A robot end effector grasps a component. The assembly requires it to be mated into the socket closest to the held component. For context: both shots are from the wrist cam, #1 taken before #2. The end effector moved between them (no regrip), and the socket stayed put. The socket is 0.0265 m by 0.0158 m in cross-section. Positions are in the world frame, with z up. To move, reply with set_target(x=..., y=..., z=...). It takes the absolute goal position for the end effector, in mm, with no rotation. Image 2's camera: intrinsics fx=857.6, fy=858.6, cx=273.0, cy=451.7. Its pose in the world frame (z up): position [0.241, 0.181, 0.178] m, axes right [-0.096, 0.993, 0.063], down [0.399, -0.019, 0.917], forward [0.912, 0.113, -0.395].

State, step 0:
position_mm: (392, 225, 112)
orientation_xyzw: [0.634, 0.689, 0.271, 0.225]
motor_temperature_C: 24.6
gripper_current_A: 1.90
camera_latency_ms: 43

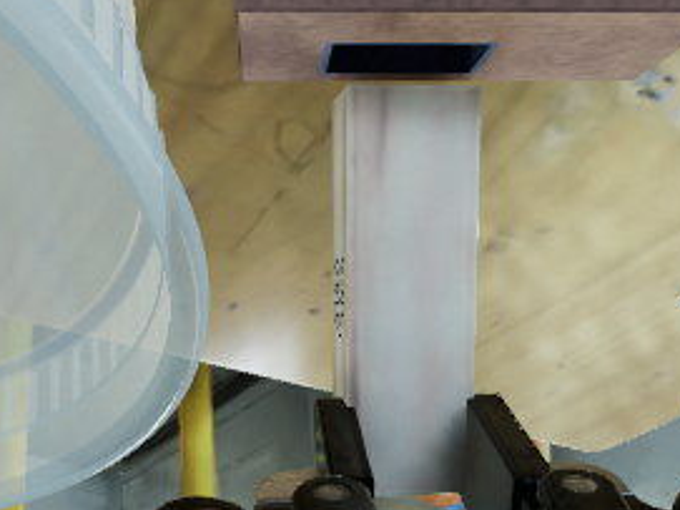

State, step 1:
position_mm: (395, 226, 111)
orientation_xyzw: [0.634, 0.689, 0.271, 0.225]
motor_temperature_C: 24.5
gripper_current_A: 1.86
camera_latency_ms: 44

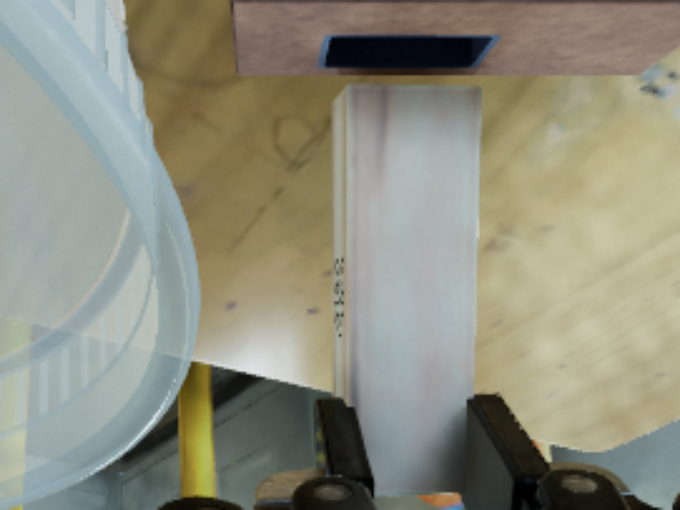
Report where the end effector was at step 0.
(392, 225, 112)

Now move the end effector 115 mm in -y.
set_target(x=395, y=111, z=111)
